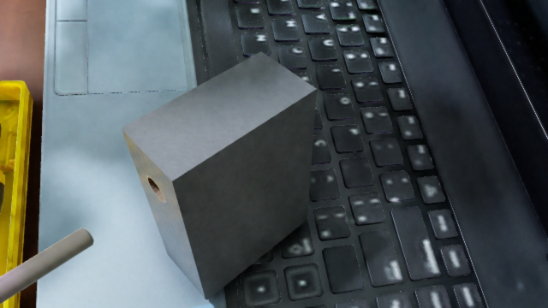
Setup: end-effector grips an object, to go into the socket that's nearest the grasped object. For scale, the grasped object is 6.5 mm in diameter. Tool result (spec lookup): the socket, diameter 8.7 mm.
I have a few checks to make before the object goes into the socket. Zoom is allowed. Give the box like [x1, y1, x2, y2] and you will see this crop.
[0, 58, 250, 308]
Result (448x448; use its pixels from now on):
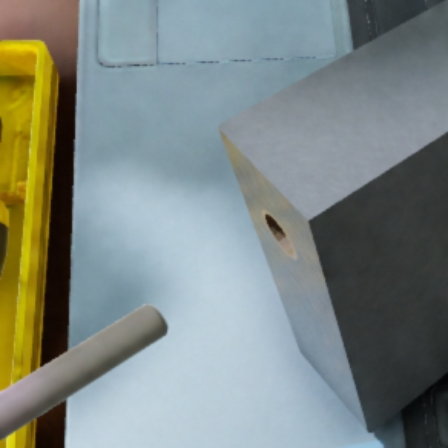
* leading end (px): (161, 316)
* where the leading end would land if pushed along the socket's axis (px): (273, 244)
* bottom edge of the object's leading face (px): (171, 332)
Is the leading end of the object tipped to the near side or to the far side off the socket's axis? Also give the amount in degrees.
far side, 5°
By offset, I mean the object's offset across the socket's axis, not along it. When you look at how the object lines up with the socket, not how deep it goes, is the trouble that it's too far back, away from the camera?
Yes
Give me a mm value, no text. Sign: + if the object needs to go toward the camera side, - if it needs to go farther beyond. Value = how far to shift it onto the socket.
8.7
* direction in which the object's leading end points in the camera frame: [0.71, -0.48, 0.51]
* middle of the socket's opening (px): (279, 235)
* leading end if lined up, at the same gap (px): (160, 310)
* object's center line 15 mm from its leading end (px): (77, 368)
